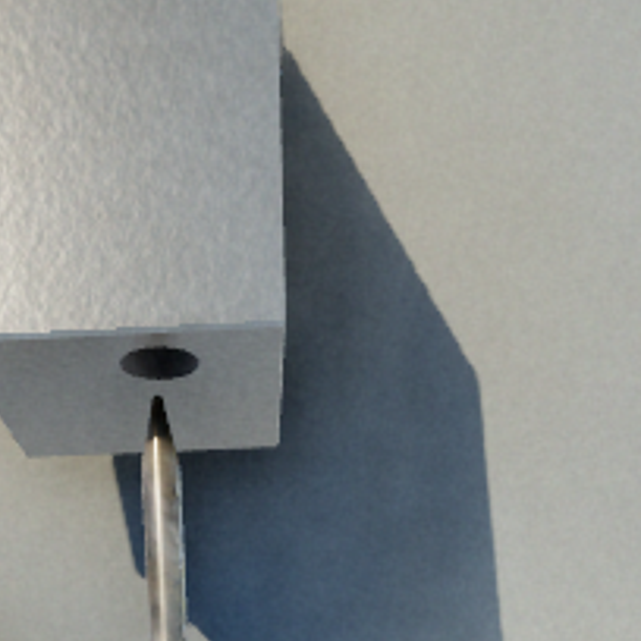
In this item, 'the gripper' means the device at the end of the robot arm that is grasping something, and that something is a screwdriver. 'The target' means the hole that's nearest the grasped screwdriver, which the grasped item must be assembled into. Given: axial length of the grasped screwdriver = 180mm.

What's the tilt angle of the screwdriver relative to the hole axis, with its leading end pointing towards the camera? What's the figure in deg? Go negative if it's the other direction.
+1
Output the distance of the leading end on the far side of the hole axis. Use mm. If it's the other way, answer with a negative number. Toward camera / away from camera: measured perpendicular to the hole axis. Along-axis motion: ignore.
+6
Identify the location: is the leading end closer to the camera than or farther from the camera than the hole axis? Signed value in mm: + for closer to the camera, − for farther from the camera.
-6
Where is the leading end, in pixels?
[157, 396]
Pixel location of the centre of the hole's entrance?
[159, 363]
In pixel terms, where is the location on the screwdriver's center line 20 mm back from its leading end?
[164, 571]
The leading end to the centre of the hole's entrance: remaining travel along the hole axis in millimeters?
2 mm
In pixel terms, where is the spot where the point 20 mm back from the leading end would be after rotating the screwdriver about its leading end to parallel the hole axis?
[164, 571]
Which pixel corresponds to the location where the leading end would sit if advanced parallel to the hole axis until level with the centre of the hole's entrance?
[156, 382]
